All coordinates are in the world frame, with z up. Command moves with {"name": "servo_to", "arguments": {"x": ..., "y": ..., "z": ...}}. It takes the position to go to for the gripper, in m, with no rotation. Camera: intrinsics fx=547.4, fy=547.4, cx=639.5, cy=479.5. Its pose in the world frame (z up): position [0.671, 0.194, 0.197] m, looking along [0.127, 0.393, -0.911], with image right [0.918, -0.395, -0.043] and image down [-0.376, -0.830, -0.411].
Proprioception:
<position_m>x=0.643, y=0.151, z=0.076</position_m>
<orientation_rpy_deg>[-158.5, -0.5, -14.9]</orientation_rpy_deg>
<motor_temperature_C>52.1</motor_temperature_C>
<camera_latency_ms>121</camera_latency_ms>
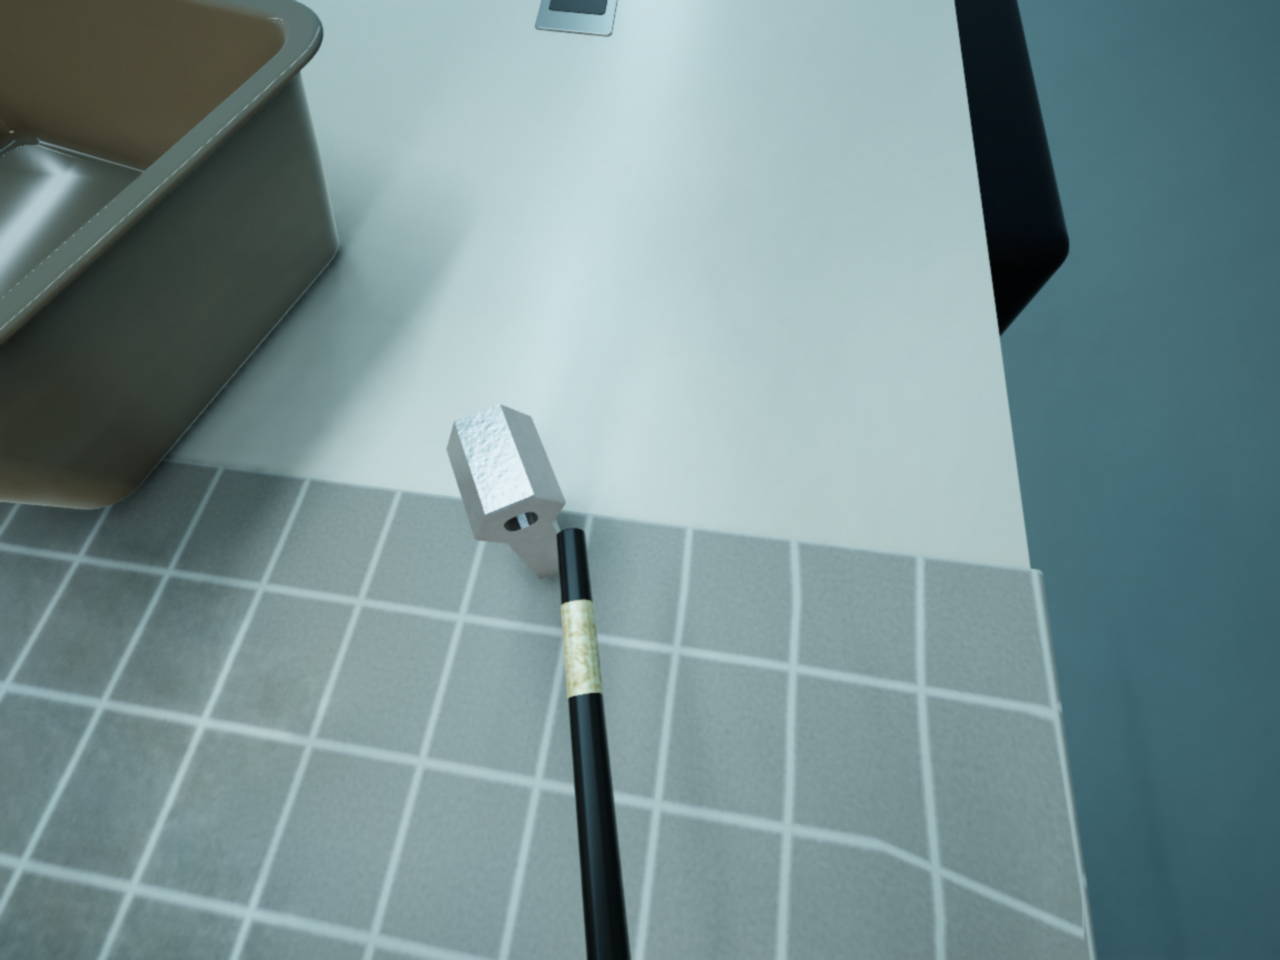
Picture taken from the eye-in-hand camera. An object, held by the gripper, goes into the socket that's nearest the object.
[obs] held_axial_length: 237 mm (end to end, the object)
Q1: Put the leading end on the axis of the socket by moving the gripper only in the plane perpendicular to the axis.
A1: {"name": "servo_to", "arguments": {"x": 0.631, "y": 0.151, "z": 0.062}}
